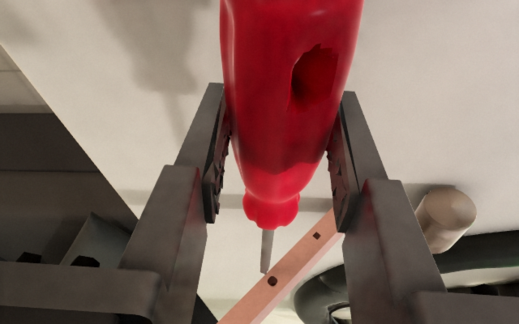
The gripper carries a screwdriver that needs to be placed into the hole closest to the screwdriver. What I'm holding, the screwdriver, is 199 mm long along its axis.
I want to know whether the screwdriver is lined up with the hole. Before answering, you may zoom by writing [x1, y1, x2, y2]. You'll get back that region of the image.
[210, 220, 310, 320]
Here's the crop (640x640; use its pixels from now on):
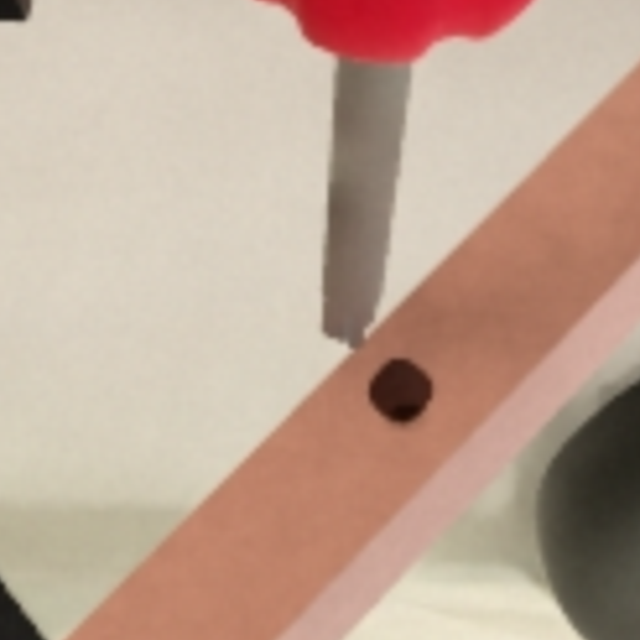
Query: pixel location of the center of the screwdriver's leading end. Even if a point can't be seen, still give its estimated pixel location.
(347, 338)
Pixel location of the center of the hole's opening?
(400, 391)
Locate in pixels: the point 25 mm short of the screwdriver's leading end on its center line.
(356, 257)
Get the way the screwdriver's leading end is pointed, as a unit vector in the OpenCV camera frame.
[-0.02, 0.56, 0.83]
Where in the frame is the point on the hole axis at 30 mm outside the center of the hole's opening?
(382, 289)
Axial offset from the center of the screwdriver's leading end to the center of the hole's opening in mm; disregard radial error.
6.3 mm
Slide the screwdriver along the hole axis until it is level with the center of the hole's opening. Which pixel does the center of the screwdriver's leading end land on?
(352, 358)
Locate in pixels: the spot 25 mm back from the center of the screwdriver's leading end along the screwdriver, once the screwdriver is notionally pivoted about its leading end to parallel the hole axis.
(327, 249)
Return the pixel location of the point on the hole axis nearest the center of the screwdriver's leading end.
(397, 371)
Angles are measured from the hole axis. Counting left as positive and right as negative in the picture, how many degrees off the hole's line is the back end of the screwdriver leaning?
-6°
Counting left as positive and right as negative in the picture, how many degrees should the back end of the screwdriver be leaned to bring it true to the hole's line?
6°
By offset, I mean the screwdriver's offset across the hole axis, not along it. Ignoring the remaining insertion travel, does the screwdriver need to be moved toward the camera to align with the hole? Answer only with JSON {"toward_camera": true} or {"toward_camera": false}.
{"toward_camera": true}
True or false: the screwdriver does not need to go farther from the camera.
True
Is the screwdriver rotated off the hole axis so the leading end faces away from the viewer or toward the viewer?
away
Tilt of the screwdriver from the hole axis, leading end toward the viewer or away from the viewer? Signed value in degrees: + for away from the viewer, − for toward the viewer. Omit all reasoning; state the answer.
3
